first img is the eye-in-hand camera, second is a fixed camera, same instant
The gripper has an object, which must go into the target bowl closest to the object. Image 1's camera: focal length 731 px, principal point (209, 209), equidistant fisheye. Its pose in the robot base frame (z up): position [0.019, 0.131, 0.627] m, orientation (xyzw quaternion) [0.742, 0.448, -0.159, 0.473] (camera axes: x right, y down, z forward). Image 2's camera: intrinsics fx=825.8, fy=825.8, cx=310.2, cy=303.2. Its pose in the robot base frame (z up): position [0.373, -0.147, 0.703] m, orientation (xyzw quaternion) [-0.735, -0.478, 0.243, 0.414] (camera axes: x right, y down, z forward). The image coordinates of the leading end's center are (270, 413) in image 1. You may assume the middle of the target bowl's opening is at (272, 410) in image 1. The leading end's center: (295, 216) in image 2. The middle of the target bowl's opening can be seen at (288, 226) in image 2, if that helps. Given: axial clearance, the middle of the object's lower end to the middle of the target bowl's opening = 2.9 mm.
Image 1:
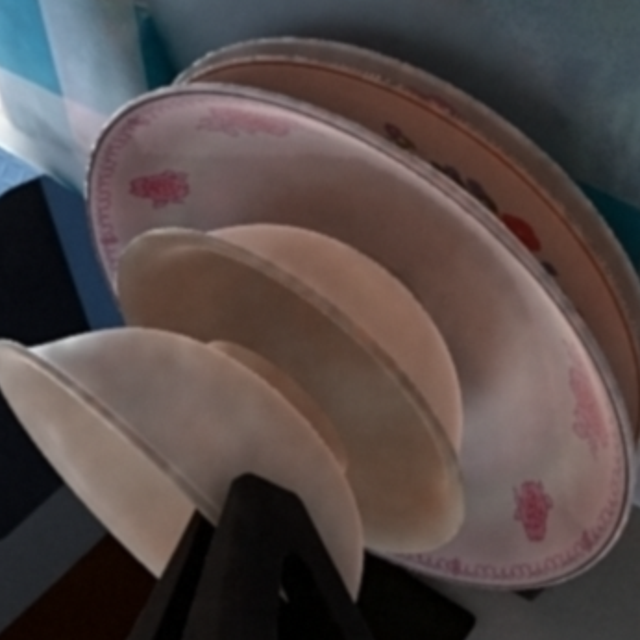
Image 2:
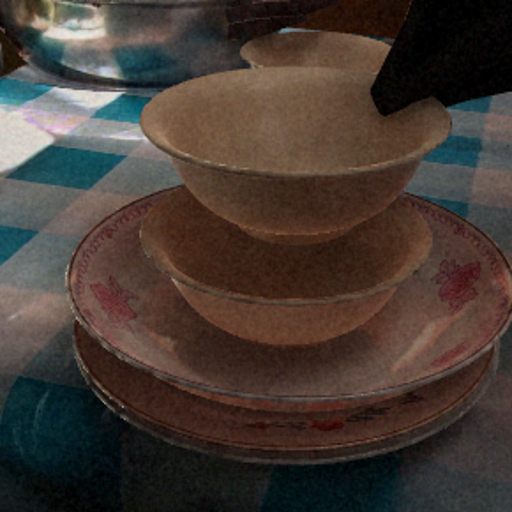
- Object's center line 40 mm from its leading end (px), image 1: (160, 523)
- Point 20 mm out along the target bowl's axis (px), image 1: (222, 463)
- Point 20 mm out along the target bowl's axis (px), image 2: (289, 180)
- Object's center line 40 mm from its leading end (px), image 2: (296, 120)
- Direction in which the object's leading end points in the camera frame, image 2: [-0.01, 0.84, 0.54]
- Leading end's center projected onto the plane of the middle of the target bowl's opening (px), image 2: (295, 222)
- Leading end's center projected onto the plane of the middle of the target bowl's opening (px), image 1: (278, 405)

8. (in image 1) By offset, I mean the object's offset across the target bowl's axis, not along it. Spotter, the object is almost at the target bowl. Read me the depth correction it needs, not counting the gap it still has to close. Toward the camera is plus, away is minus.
-4.5 mm

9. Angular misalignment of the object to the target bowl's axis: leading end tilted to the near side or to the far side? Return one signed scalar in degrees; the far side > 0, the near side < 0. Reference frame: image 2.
0
